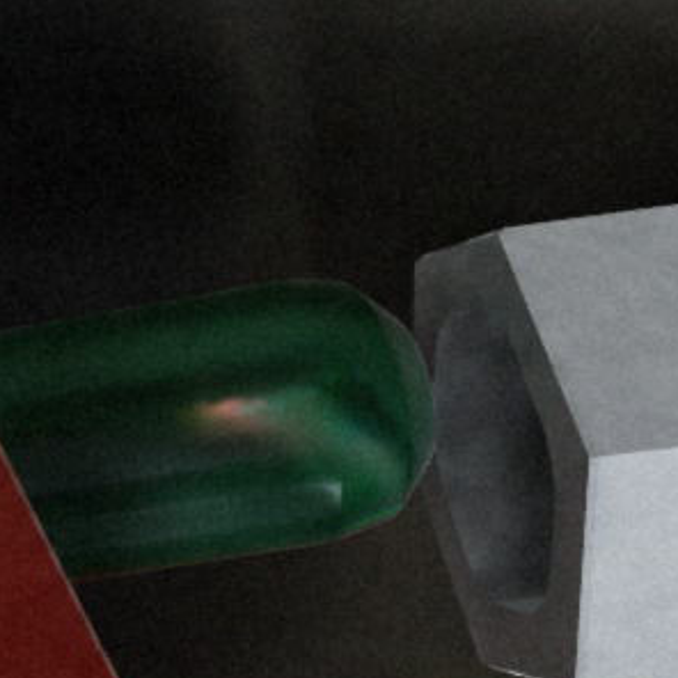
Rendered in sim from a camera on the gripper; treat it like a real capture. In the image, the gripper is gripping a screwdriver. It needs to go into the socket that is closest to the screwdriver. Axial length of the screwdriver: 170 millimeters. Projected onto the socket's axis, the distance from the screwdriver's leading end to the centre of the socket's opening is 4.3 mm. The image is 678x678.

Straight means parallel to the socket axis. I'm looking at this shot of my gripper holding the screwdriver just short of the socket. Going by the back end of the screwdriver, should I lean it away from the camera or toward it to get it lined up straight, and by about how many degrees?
Away from the camera, 4°

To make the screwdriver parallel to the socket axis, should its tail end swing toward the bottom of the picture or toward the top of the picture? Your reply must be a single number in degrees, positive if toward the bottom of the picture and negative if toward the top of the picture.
-2

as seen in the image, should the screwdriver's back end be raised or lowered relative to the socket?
it should be raised.

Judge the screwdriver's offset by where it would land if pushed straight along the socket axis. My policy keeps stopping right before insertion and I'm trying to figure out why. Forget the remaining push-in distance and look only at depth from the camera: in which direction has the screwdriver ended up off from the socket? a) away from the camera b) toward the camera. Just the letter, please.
a
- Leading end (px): [415, 392]
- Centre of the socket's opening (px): [489, 459]
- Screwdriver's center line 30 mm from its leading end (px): [109, 441]
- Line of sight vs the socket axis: 72 deg
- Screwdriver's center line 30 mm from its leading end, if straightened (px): [104, 431]
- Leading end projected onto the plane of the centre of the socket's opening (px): [460, 386]
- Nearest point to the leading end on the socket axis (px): [442, 465]
